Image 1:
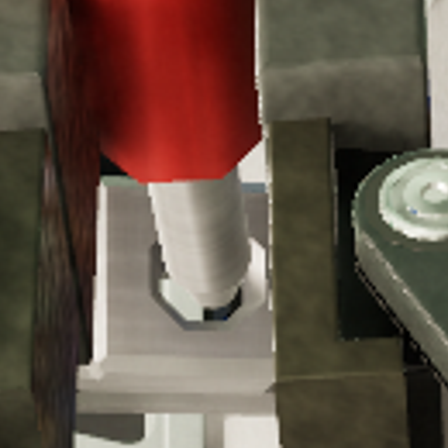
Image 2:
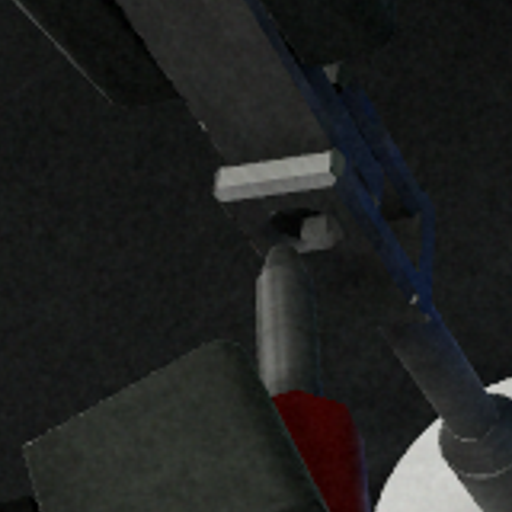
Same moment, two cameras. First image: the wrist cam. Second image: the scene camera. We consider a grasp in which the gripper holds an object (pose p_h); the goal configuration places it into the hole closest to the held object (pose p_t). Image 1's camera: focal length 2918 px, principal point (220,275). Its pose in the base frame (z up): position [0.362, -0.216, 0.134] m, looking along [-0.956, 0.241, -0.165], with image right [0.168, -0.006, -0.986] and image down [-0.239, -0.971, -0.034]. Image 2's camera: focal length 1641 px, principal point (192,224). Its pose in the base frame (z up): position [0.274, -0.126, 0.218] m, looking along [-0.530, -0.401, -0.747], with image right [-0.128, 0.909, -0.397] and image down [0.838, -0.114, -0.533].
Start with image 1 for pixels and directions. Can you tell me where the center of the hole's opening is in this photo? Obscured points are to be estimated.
(207,273)
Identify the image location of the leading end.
(214,289)
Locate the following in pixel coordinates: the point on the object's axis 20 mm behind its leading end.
(183,116)
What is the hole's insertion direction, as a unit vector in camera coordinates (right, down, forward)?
[-0.20, 0.24, 0.95]
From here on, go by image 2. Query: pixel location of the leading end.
(283,253)
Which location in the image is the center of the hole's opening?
(301,229)
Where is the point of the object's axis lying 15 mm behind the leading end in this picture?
(289,374)
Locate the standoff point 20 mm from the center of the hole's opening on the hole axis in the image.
(281,438)
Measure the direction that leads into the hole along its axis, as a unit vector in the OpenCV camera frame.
[0.12, -0.85, 0.51]
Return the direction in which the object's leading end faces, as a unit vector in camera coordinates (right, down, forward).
[0.01, -0.64, 0.77]
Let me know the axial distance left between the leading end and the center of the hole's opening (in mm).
2 mm
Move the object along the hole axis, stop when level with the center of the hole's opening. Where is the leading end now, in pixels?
(285,230)
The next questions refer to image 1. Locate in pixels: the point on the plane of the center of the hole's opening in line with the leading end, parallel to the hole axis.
(206,298)
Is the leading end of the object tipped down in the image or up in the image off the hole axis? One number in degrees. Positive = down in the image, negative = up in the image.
13
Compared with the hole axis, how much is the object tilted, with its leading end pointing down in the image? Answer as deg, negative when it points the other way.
13
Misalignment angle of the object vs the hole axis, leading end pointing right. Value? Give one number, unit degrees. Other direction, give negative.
16
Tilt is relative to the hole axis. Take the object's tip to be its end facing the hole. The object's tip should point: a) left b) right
a
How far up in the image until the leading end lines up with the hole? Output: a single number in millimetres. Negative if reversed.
2
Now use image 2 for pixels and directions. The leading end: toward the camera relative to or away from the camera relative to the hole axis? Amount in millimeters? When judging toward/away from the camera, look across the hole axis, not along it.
Away, 1 mm
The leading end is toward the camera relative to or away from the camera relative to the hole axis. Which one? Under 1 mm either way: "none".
none
